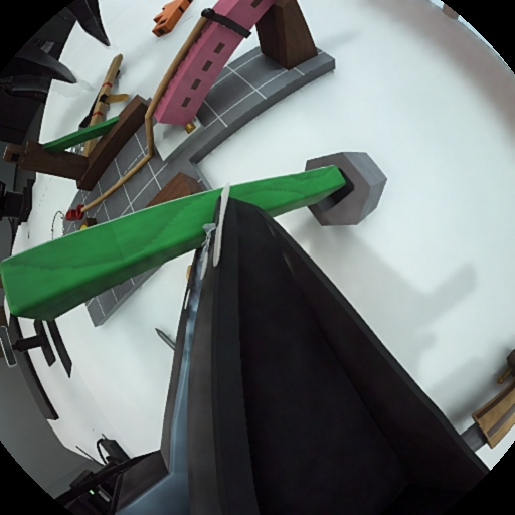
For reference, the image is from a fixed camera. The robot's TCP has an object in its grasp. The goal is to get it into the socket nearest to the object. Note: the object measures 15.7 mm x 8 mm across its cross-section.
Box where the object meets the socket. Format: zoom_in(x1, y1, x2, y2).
zoom_in(210, 100, 380, 270)
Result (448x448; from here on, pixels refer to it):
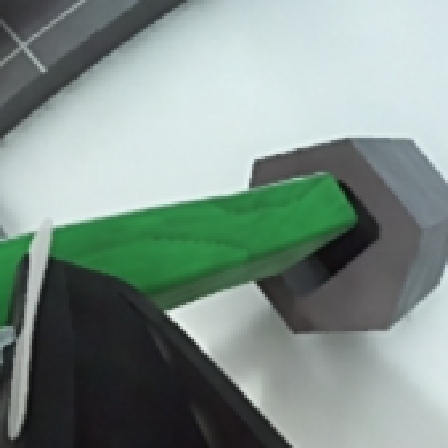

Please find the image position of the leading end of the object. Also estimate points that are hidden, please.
[303, 224]

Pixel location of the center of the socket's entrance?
[320, 241]

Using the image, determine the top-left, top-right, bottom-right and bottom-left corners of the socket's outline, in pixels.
[261, 250], [339, 175], [385, 232], [301, 302]

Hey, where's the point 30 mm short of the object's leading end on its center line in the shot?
[156, 262]

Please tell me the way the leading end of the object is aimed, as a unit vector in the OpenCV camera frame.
[0.70, -0.37, 0.61]

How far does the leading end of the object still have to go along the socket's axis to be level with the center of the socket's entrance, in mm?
5.1 mm

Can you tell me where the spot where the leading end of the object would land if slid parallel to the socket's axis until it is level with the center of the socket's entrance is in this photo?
[319, 219]

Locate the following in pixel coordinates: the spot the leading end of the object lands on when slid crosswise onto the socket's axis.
[304, 247]

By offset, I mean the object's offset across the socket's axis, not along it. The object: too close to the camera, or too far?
Too close

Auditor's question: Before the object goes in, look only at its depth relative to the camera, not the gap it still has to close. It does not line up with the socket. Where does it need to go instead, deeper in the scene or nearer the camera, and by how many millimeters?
Deeper in the scene, 1.1 mm

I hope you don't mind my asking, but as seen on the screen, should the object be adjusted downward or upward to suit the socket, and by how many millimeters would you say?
Downward, 3.0 mm

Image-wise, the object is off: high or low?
High

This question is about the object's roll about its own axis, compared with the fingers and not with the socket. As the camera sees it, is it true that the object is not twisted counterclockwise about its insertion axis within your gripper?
Yes

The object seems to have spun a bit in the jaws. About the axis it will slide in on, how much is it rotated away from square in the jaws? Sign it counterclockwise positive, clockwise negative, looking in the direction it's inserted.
-8°

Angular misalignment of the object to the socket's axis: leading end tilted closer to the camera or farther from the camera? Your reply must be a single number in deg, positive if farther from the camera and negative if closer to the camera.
-1

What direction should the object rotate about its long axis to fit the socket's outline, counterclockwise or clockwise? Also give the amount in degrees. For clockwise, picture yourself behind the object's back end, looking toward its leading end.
Counterclockwise, 8 deg

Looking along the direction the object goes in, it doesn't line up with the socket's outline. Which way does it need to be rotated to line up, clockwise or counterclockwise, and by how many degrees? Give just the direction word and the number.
counterclockwise 8

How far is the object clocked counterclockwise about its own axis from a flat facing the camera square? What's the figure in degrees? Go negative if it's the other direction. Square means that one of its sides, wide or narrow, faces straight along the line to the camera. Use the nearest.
18
